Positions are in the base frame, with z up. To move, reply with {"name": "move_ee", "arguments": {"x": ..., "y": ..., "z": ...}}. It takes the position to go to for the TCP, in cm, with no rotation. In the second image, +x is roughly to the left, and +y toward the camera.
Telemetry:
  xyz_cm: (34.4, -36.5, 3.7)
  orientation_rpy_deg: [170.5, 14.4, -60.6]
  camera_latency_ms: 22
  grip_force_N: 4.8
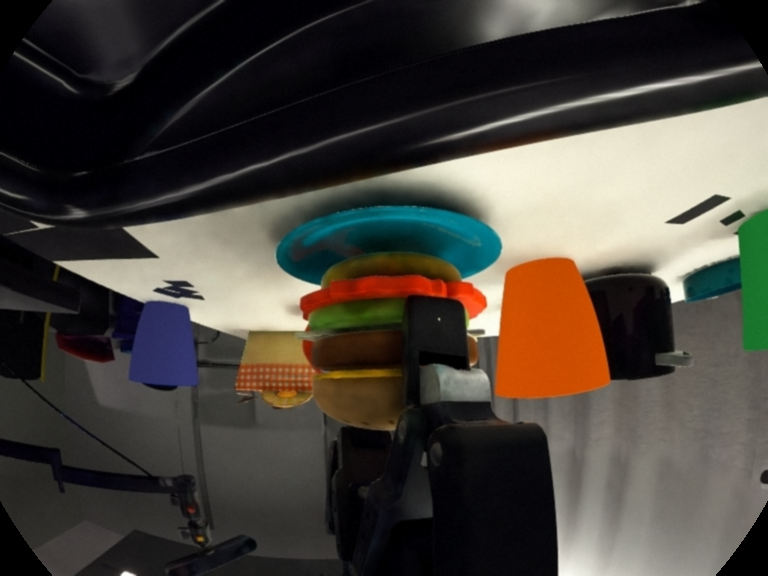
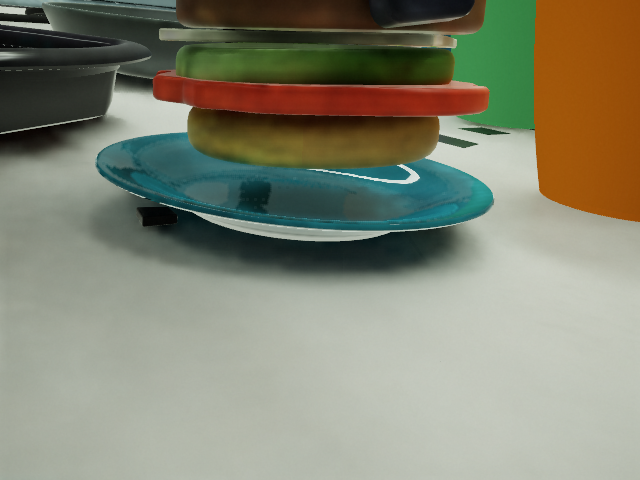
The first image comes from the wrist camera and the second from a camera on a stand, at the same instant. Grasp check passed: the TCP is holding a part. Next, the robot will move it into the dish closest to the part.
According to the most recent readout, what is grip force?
4.8 N
